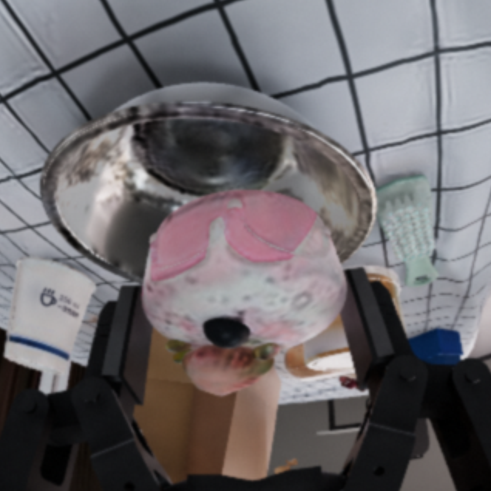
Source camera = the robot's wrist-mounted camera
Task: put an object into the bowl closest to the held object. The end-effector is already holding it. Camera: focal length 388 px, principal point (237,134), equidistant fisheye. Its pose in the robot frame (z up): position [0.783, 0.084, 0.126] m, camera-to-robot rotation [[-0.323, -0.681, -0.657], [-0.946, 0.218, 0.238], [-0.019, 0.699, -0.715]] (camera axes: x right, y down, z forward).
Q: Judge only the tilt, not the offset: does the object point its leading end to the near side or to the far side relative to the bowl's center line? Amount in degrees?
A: 5 degrees to the far side
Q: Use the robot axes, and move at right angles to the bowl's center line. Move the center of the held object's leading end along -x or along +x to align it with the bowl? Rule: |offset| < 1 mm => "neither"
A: +x
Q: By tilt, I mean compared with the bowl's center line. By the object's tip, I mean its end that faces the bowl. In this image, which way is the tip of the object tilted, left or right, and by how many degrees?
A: Left, 4 degrees
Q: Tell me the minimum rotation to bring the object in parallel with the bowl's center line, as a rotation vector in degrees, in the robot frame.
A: [-5, -3, 0]
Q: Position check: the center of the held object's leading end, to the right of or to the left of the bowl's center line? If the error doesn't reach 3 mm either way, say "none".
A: Right
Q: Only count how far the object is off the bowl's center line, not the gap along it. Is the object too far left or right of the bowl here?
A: right
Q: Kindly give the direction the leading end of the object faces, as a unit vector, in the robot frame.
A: [-0.06, 0.09, -0.99]
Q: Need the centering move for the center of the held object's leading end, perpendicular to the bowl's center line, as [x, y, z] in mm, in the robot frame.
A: [3.4, 15.1, 0.0]
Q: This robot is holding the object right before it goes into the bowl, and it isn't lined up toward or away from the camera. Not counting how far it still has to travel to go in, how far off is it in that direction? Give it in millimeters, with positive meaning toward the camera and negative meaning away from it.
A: +2 mm
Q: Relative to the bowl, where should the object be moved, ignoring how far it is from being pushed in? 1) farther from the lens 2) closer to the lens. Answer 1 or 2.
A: 1
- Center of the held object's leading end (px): (244,242)
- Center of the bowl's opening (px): (205,235)
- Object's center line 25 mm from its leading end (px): (248,300)
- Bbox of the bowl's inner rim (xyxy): [49, 116, 366, 294]
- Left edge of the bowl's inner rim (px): (57,222)
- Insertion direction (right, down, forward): [0.02, -0.70, 0.72]
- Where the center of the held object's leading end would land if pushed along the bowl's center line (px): (244,234)
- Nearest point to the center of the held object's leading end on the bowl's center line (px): (204,243)
